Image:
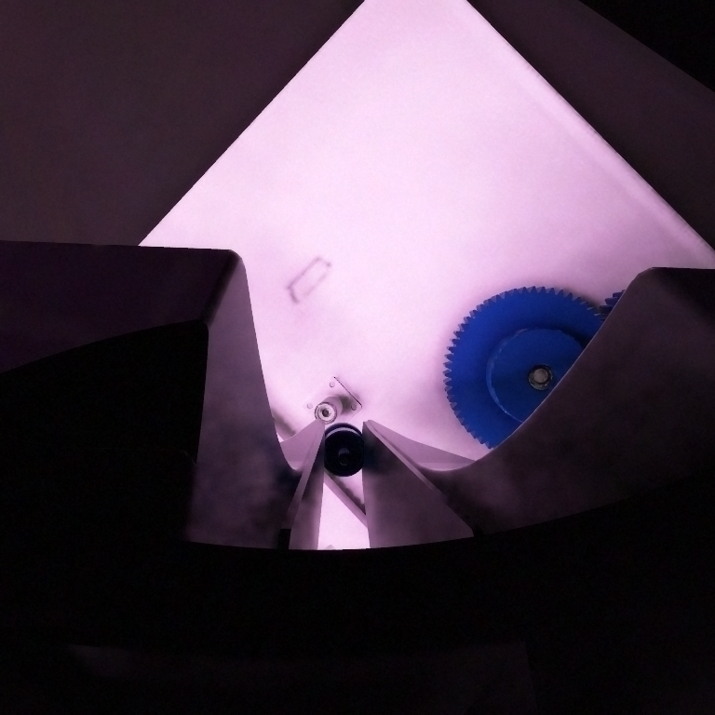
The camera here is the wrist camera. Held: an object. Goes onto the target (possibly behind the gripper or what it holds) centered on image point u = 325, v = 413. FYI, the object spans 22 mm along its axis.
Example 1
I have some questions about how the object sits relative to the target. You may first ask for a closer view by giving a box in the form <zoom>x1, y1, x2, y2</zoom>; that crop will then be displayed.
<zoom>280, 370, 410, 500</zoom>
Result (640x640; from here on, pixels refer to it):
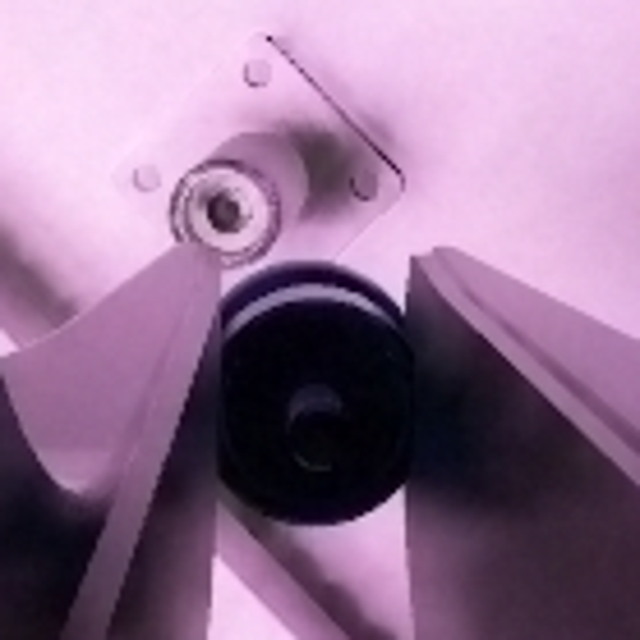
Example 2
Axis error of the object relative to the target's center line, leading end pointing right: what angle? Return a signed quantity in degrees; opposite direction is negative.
-10
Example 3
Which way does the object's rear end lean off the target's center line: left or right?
right
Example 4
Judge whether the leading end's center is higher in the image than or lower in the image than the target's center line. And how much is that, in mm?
lower, 4.3 mm
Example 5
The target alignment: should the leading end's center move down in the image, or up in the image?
up
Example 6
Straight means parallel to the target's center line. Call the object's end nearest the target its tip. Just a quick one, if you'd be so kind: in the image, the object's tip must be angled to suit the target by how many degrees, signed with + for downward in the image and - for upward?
-5°
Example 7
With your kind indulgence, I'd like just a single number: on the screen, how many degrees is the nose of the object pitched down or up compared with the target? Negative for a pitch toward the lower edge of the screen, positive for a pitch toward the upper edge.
-5°
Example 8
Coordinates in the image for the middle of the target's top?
(223, 216)
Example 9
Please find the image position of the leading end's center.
(306, 369)
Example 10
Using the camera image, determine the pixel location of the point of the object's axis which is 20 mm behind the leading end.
(319, 432)
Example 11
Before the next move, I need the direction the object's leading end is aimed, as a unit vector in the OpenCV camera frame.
[-0.07, 0.02, 1.00]
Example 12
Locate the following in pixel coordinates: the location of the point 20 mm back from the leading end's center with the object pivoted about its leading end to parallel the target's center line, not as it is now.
(254, 463)
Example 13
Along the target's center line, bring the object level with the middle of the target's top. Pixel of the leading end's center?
(357, 276)
